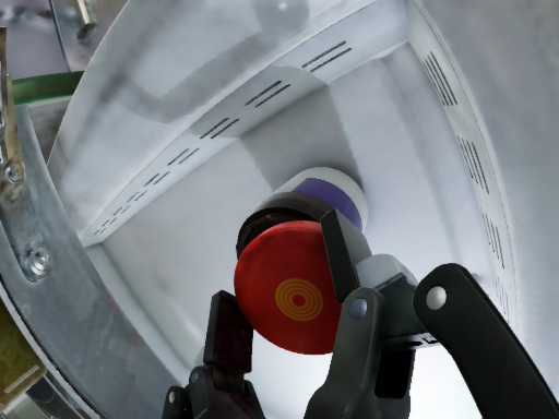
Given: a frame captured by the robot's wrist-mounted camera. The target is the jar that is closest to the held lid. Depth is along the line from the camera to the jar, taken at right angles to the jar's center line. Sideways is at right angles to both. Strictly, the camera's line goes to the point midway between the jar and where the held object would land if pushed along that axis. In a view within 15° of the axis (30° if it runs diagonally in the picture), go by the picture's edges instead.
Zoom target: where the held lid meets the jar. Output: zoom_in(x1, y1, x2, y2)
zoom_in(210, 100, 500, 390)
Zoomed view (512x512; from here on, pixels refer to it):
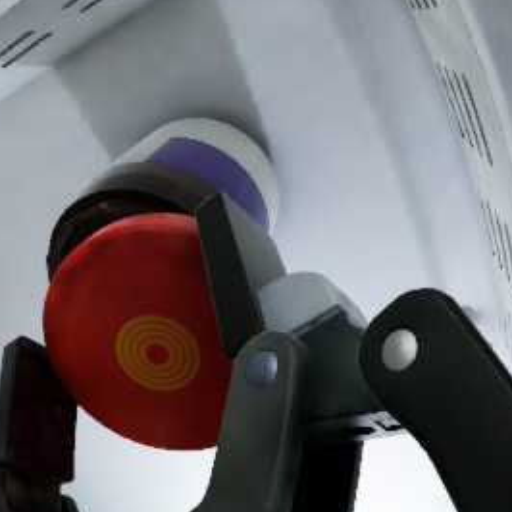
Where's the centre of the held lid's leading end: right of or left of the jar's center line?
Right
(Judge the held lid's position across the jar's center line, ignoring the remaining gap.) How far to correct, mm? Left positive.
15.5 mm
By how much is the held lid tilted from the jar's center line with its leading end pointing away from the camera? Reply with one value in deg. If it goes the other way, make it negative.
10
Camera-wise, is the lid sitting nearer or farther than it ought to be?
nearer
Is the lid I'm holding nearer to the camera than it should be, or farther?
It's nearer than it should be.
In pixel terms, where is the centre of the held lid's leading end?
(169, 333)
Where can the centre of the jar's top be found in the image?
(126, 297)
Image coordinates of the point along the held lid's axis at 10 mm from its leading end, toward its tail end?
(158, 352)
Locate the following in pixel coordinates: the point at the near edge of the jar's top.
(167, 227)
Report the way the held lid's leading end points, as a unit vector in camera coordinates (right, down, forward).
[0.36, -0.21, 0.91]
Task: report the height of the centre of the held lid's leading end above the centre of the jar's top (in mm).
15.9
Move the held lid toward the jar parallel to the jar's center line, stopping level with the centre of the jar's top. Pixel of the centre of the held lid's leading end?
(188, 299)
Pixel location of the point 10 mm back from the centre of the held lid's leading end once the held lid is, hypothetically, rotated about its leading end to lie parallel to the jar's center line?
(155, 357)
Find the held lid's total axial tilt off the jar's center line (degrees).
10
